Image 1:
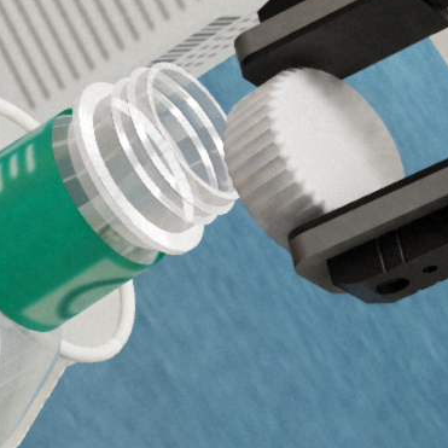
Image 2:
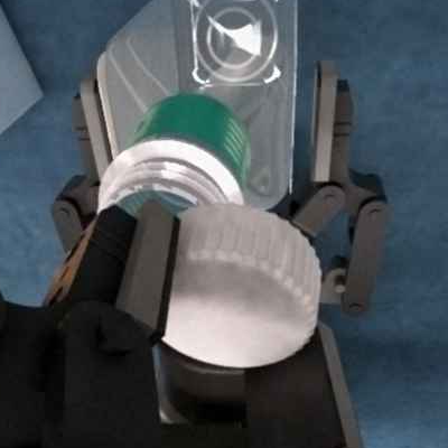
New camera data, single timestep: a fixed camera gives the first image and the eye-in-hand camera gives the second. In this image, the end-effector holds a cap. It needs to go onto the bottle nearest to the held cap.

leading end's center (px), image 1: [292, 180]
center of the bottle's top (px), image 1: [198, 130]
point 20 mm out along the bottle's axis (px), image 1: [279, 78]
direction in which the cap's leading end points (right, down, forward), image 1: [-0.68, 0.47, 0.56]
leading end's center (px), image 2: [234, 269]
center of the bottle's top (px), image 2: [160, 243]
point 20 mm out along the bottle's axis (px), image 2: [141, 297]
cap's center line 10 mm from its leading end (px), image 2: [226, 305]
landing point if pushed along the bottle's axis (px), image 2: [238, 245]
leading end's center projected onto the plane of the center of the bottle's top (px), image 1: [254, 204]

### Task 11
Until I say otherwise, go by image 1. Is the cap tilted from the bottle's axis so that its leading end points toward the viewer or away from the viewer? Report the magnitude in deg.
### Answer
11.2 degrees away

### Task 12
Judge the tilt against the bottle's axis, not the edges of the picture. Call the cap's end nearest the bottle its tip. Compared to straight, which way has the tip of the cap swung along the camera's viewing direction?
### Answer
Away from the camera

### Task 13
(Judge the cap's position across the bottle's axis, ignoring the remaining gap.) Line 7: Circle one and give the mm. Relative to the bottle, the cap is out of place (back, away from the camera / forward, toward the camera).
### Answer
Back, away from the camera, 3.6 mm

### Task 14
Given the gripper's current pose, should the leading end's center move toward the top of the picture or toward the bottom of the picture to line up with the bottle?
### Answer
up

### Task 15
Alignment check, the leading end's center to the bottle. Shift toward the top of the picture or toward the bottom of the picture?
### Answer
up

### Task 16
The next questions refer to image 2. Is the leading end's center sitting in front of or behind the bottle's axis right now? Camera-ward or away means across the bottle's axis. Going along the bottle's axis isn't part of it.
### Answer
in front
